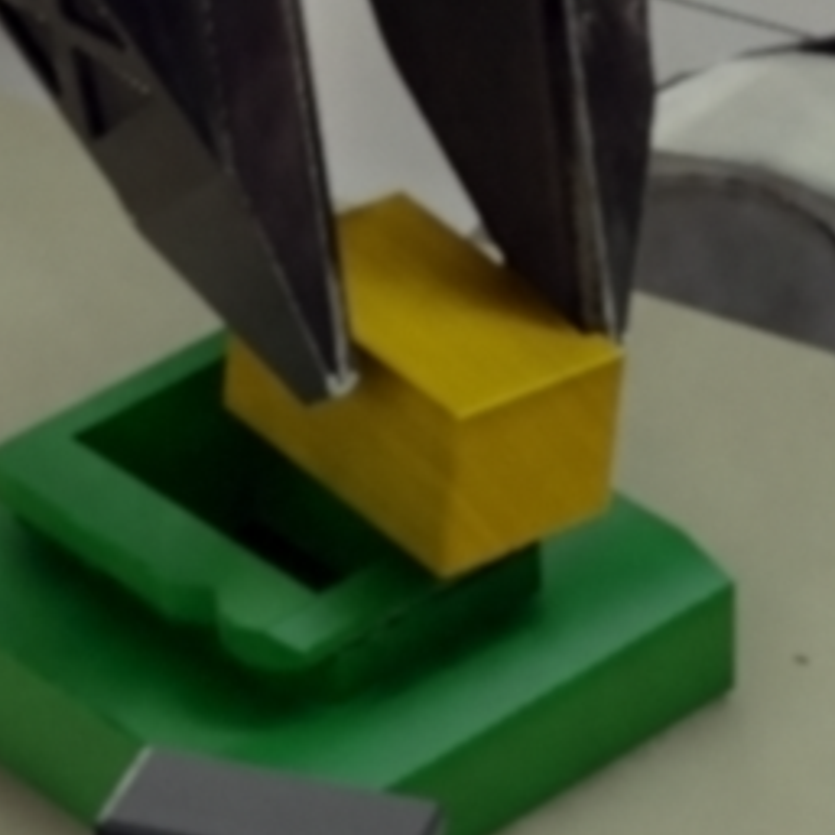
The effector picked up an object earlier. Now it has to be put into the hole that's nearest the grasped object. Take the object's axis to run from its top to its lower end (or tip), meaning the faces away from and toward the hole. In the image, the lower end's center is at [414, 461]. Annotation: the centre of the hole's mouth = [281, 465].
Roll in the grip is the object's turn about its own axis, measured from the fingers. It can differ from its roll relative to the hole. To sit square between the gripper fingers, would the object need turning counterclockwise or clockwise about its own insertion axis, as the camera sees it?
Clockwise
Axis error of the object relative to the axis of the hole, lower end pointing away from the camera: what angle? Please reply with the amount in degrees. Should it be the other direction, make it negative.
-0.2
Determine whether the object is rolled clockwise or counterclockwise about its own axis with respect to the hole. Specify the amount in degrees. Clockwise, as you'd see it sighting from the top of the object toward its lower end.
Clockwise, 3.9°
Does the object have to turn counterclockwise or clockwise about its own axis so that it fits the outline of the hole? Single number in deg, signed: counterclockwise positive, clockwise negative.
3.9
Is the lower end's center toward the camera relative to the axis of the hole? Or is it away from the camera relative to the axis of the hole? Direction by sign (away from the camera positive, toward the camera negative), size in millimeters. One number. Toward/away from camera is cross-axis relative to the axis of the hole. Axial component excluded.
-3
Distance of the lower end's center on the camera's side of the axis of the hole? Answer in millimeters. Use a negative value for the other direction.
3
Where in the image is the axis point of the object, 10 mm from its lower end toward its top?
[425, 346]
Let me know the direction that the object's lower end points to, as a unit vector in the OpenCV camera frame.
[-0.09, 0.82, 0.56]
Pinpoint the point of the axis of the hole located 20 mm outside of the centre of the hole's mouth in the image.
[268, 233]
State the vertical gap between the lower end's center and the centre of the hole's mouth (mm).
2 mm
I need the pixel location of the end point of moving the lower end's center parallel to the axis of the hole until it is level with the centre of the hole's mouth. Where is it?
[415, 480]
